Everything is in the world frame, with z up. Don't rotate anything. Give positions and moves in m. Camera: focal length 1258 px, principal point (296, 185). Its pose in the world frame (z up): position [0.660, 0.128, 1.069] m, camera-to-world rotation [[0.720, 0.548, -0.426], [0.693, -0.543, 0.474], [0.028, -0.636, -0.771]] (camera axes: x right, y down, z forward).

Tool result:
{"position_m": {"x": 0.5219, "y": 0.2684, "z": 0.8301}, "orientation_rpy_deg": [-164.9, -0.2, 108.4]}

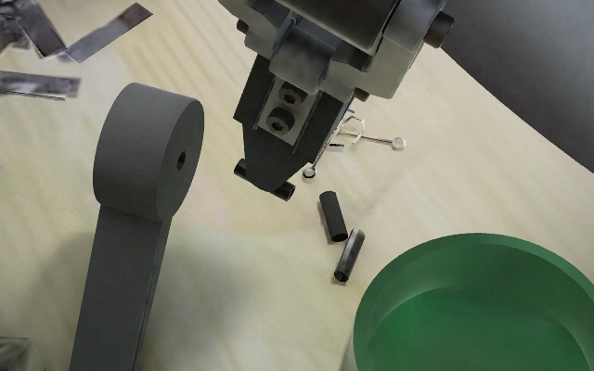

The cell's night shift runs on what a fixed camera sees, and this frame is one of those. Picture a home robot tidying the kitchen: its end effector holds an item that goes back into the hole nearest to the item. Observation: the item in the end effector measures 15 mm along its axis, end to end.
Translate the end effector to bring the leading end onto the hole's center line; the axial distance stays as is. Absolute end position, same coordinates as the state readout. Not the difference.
{"x": 0.5208, "y": 0.2708, "z": 0.8223}
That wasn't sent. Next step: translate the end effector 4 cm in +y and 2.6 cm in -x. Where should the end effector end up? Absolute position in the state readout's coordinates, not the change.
{"x": 0.4959, "y": 0.3084, "z": 0.8301}
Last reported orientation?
[-164.9, -0.2, 108.4]
